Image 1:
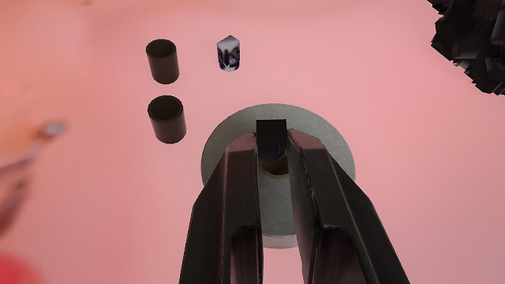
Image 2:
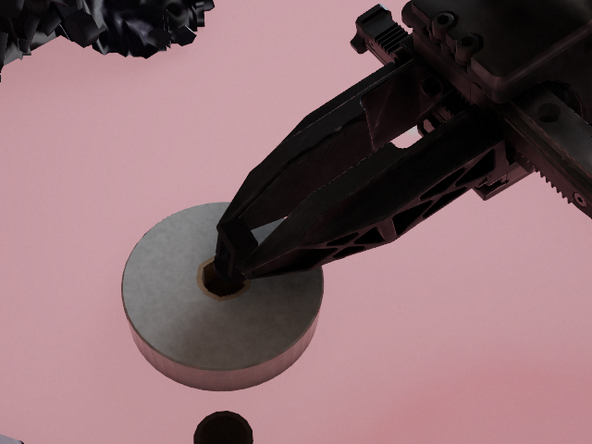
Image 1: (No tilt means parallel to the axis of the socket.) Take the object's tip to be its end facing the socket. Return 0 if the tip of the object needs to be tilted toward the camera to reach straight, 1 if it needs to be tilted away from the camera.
0
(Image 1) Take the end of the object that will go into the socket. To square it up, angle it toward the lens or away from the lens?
Toward the lens
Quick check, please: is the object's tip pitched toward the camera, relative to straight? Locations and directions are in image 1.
No
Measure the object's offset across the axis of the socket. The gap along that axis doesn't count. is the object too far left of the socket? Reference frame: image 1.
yes
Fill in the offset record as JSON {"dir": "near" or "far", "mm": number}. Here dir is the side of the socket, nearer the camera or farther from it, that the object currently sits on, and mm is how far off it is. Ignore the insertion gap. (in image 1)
{"dir": "near", "mm": 2}
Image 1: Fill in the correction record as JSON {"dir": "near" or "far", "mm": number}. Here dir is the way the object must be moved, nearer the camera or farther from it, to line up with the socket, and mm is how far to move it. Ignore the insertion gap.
{"dir": "far", "mm": 2}
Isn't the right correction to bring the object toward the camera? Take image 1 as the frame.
No
